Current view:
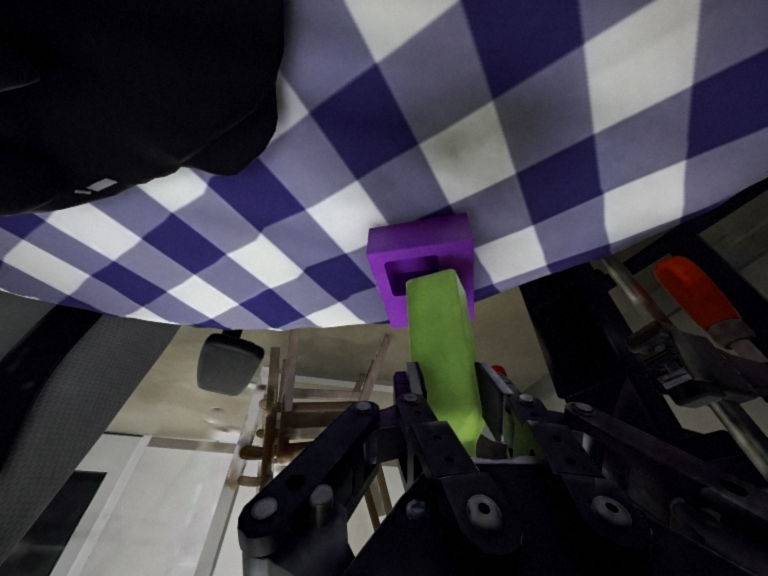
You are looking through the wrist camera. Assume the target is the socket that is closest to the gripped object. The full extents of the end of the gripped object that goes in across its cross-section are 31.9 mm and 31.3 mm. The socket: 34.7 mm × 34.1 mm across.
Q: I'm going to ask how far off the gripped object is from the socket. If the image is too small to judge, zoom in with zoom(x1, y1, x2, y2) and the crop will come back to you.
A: zoom(290, 210, 550, 470)
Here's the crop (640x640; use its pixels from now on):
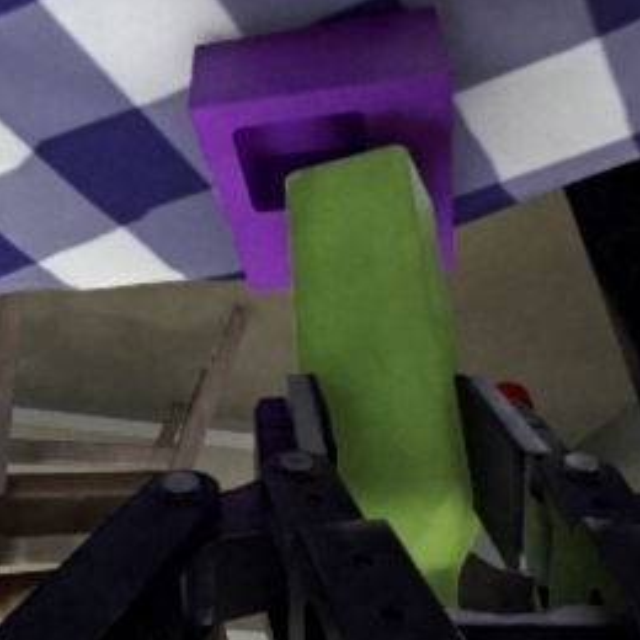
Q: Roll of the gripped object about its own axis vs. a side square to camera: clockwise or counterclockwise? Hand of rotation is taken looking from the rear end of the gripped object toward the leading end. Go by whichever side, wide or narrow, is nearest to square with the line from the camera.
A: Counterclockwise
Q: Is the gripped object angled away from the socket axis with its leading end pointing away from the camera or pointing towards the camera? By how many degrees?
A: 11° towards
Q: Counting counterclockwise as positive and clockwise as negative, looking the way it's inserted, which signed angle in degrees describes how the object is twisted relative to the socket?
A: 13°
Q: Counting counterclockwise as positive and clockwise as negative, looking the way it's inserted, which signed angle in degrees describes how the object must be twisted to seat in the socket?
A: -13°
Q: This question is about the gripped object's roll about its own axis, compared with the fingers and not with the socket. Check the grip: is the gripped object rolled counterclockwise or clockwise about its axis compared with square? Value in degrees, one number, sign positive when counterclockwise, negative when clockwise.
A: 26
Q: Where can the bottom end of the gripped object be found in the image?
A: x=359, y=183
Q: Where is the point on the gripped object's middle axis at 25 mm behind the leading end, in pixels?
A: x=369, y=269
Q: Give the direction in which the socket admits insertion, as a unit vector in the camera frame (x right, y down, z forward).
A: [0.03, -0.74, 0.68]
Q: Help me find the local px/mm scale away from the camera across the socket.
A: 2.6
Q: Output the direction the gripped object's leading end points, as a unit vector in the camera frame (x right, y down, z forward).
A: [-0.02, -0.85, 0.52]
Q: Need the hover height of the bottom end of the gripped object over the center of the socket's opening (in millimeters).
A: 6.7
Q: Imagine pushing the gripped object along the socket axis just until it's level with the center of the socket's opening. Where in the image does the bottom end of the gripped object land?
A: x=356, y=166
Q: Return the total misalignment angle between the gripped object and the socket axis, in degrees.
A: 11
